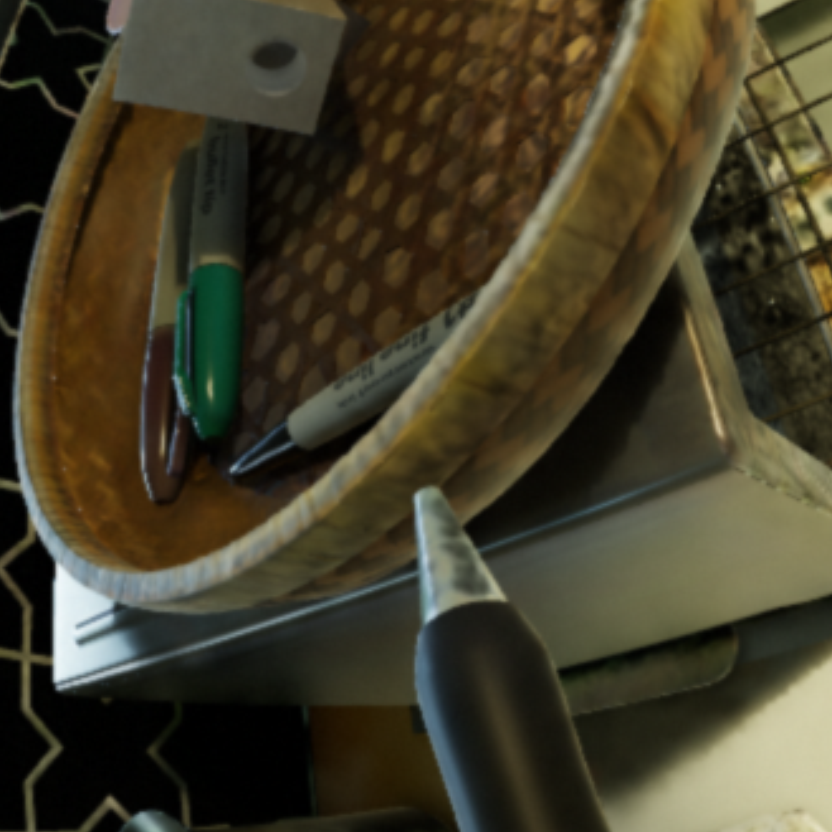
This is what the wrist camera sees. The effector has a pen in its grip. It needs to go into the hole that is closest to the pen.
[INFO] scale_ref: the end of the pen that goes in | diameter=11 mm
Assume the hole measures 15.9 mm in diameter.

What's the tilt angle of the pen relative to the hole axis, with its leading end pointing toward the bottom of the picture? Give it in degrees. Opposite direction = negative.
-7

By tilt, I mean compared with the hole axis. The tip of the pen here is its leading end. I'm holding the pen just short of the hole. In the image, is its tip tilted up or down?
Up

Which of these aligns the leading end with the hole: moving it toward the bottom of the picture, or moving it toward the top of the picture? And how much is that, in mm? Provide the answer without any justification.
Up, 5 mm

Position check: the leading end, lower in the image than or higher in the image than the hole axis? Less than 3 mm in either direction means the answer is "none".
Lower

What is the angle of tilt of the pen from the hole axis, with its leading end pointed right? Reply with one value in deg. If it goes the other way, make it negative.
-1
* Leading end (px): [427, 496]
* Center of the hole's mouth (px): [276, 67]
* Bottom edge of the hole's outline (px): [278, 96]
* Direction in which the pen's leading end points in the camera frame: [-0.26, -0.69, 0.68]

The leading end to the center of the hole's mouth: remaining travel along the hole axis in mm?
Hard to tell when looking along the axis: roughly 140 to 162 mm. A look from the side would settle it.
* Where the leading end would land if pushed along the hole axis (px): [304, 81]
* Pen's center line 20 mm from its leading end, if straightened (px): [482, 670]
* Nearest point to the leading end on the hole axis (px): [347, 470]
